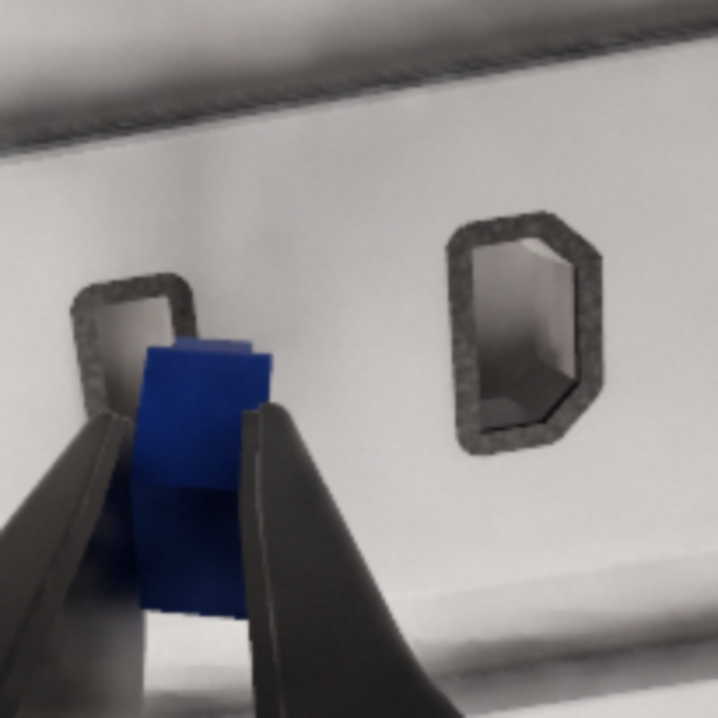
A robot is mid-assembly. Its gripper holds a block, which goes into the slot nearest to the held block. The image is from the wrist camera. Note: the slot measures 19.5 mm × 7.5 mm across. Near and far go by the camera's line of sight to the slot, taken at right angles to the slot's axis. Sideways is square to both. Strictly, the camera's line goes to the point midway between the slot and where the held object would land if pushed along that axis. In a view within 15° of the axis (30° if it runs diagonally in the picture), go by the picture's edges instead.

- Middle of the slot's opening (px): (144, 398)
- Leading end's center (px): (206, 440)
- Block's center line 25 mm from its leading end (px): (190, 547)
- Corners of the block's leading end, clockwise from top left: (175, 336), (253, 341), (235, 539), (162, 533)
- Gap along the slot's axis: 12.5 mm
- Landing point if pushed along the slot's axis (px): (188, 405)
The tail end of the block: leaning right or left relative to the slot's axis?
Left
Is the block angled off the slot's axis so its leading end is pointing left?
No
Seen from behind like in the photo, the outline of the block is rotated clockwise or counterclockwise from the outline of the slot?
clockwise
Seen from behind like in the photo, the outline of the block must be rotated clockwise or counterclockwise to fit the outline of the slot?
counterclockwise
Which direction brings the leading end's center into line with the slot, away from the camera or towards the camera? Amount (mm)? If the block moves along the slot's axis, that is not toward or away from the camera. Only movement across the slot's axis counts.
Towards, 2.4 mm
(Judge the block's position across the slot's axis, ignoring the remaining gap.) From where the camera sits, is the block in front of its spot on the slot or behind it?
behind
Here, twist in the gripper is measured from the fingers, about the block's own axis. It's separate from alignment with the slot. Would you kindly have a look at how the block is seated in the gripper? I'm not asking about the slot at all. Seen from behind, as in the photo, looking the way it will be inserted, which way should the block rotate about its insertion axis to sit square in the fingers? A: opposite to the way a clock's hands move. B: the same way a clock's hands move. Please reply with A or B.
A
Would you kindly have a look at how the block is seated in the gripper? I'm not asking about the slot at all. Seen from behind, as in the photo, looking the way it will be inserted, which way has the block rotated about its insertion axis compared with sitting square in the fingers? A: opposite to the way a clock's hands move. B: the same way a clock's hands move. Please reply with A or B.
B
